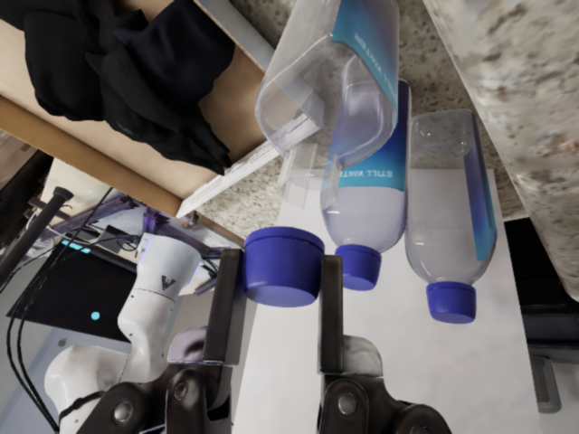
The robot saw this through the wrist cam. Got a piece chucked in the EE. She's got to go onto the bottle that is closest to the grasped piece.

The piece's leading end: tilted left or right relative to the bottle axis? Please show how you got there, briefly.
Leading end at [284, 244]
20 mm back along its center line: [280, 293]
If it were straight, that would be at [273, 292]
The difference has a component of 7.4 px right
At about 2.75 px/mm, that's 7.4 / 2.75 = 2.7 mm
Its back end leans asin(2.7 / 20) = 8° that way, so its leading end points left
Answer: left

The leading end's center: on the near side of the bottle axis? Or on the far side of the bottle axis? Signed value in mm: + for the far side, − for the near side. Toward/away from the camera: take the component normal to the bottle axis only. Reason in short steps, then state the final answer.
Leading end at [284, 244], bottle at [306, 194]
Gap along the axis ≈ 23.6 mm
Pushed straight on, it lands at [296, 197]
Its miss has a component of 5.5 px to the far side
Scale that way ≈ 1.34 px/mm
Offset = 5.5 / 1.34 = 4.1 mm
Answer: +4.1

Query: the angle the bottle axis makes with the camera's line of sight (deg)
54
